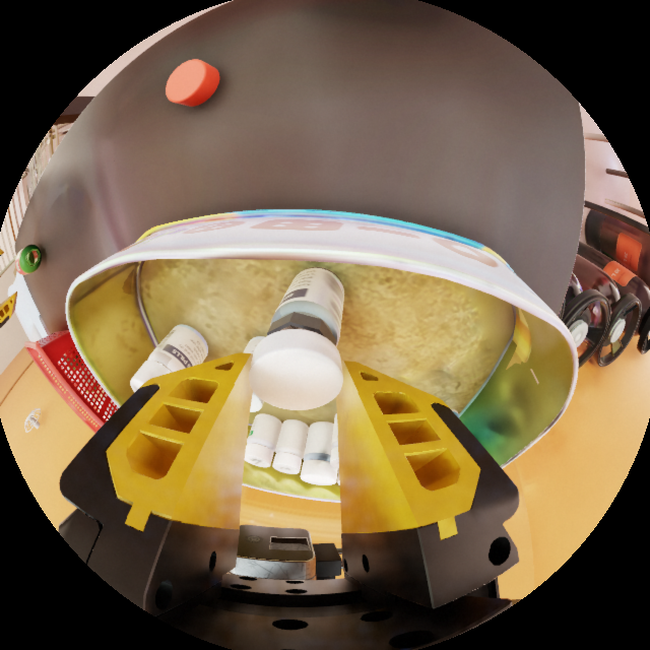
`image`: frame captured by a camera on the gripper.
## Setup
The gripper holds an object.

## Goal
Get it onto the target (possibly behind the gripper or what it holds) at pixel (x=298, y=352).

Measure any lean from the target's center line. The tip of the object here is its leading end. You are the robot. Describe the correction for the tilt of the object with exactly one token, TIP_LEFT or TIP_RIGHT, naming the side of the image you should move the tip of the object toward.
TIP_RIGHT
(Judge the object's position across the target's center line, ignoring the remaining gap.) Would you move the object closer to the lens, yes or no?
Yes
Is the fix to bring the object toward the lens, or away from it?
Toward the lens, 2 mm.
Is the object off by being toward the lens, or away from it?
Away from the lens, 2 mm.
